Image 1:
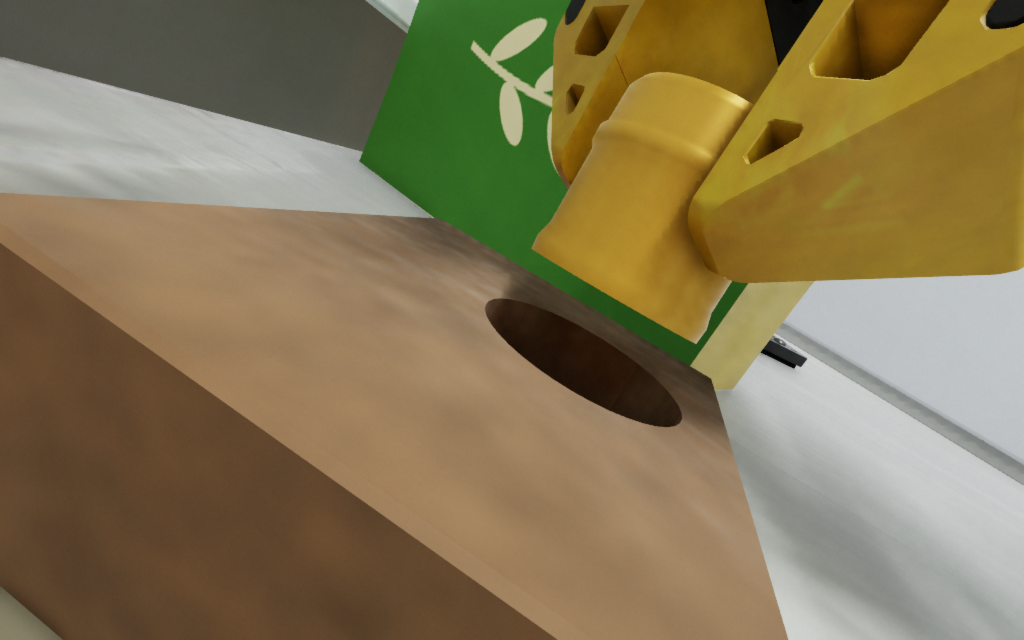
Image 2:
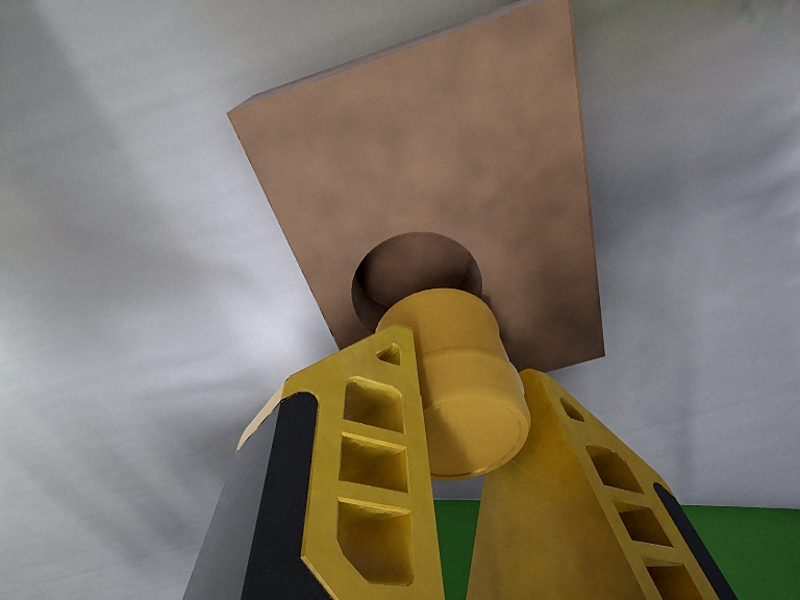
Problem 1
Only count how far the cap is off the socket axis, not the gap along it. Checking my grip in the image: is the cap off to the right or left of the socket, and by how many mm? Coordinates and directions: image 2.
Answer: Right, 2.3 mm
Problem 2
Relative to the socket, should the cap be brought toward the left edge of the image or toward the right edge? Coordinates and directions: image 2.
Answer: It should be brought toward the left edge.
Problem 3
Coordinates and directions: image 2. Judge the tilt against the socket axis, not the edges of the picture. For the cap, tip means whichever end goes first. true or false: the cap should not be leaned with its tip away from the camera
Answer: false
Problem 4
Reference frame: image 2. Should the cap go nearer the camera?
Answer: Yes
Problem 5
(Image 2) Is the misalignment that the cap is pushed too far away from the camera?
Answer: Yes
